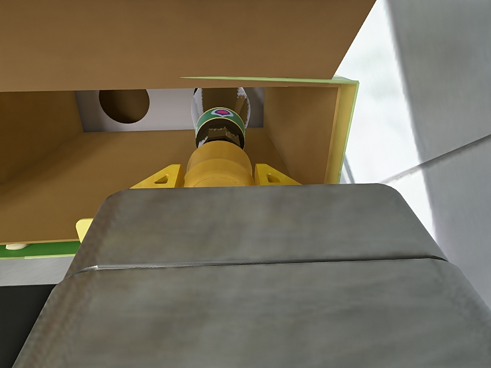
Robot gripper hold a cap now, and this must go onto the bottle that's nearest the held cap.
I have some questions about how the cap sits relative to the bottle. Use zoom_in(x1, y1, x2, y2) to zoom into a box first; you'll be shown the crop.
zoom_in(160, 110, 270, 220)
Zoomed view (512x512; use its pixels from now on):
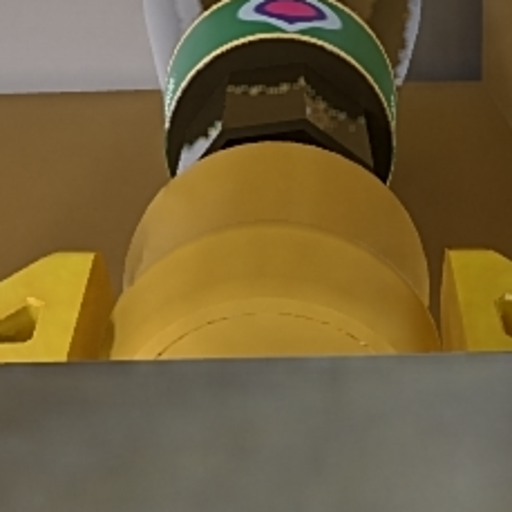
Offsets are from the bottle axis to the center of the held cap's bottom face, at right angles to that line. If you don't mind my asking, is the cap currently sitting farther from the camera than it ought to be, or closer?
closer
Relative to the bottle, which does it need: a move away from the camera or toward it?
away
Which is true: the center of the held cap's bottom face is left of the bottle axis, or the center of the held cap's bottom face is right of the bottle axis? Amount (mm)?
0.0 mm
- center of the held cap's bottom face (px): (278,282)
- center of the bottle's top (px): (279,220)
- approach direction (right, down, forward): [-0.07, -0.42, 0.90]
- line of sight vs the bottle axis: 20°
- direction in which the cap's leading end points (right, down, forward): [-0.05, -0.47, 0.88]
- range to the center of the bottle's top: 18.3 cm
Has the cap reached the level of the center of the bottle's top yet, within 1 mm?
no
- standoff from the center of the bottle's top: 26.3 mm
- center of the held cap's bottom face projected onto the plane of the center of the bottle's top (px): (279,205)
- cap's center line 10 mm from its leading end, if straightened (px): (277,317)
